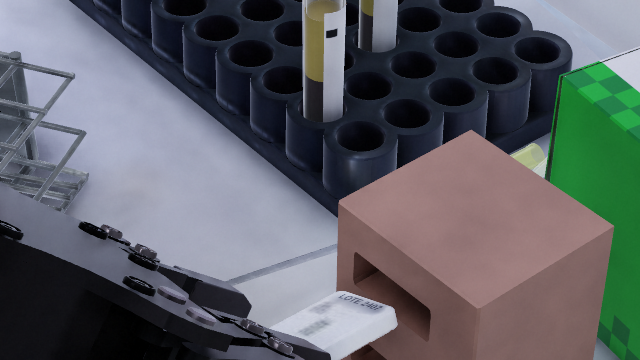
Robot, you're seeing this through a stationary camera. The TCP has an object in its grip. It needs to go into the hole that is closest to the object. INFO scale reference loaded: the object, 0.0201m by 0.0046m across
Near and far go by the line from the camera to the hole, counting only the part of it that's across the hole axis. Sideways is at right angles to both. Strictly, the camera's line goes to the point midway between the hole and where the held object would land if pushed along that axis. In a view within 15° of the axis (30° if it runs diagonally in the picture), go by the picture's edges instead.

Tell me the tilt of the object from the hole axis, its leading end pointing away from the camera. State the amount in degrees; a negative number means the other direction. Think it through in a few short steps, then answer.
Leading end at (370, 306)
10 mm back along its center line: (336, 325)
If it were straight, that would be at (336, 326)
The difference has a component of 0.6 px toward the camera
At about 2.17 px/mm, that's 0.6 / 2.17 = 0.3 mm
Its back end leans asin(0.3 / 10) = 2° that way, so its leading end points away from the camera
So: 2
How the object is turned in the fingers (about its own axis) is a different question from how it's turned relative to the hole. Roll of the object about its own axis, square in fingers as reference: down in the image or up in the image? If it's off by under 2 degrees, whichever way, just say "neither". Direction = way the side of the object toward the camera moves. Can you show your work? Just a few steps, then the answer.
Across its leading end, its midline runs from (368, 297) to (372, 316)
Square in the fingers, that would run from (370, 298) to (370, 315)
So it's rolled about 15° up in the image
So: up
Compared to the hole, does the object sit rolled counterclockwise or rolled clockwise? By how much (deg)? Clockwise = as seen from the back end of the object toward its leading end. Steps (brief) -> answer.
Across its leading end, its midline runs from (368, 297) to (372, 316)
Matched to the hole, that would run from (370, 299) to (369, 314)
So it's rolled about 22° counterclockwise
So: 22 degrees counterclockwise
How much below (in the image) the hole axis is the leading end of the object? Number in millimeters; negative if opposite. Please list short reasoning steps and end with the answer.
Leading end at (370, 306), hole at (391, 296)
Gap along the axis ≈ 5.8 mm
Pushed straight in, it lands at (389, 295)
Its miss has a component of 1.4 px up in the image
Scale that way ≈ 4.46 px/mm
Offset = 1.4 / 4.46 = 0.3 mm
So: -0.3
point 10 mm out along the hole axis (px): (357, 316)
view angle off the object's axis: 58 degrees
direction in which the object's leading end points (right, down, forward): [0.76, -0.37, 0.53]
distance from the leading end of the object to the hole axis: 0.4 mm
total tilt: 2 degrees
